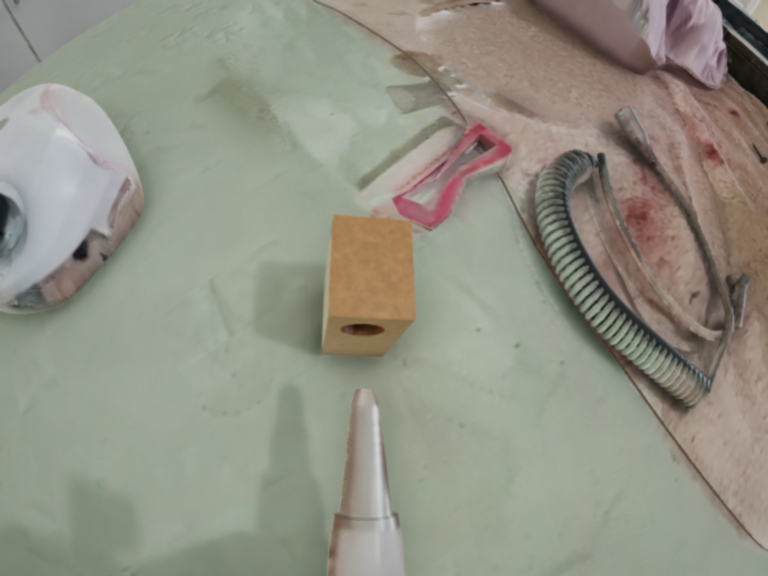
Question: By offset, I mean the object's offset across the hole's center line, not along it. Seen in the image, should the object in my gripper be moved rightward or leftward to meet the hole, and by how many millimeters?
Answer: Leftward, 0.8 mm

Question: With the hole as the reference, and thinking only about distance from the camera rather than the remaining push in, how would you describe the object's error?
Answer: Closer to the camera than the target

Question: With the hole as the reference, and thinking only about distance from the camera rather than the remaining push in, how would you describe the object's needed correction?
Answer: Further from the camera
